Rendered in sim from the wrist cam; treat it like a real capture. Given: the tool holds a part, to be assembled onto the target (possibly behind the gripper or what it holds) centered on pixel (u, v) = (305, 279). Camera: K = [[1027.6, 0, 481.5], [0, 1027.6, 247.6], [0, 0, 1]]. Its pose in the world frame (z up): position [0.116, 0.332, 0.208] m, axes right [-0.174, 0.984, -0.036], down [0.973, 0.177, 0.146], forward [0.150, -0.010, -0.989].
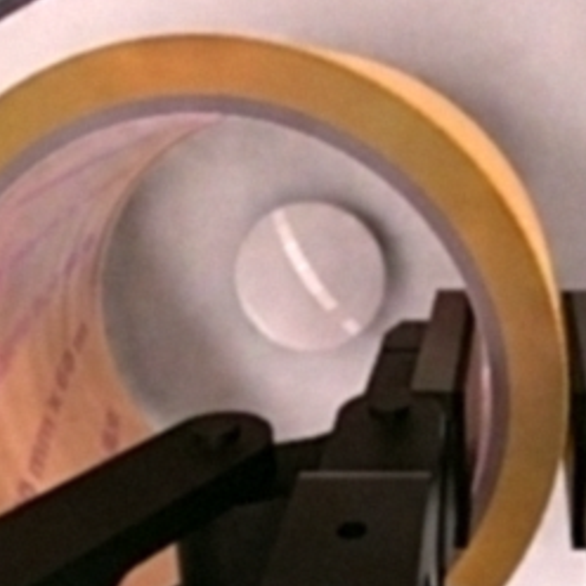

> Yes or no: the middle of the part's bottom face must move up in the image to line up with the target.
Yes
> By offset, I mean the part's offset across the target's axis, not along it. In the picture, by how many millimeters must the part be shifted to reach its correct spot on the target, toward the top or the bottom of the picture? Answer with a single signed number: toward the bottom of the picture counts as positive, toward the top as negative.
-5 mm
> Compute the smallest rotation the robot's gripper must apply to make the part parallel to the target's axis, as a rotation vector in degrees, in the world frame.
[0, -1, 0]
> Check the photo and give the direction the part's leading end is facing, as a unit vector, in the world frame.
[-0.01, 0.00, -1.00]
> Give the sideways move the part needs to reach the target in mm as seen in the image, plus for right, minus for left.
+1 mm
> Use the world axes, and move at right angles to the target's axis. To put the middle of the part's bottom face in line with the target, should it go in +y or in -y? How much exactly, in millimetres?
0 mm
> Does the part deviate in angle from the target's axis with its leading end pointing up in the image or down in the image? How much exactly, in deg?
Up, 1°
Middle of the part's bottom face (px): (298, 307)
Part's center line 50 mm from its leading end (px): (222, 384)
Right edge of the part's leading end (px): (554, 309)
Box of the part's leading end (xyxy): [48, 48, 554, 547]
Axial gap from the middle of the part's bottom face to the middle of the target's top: 3 mm
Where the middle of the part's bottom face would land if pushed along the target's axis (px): (301, 304)
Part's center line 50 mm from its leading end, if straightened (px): (222, 381)
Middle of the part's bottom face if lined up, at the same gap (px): (302, 282)
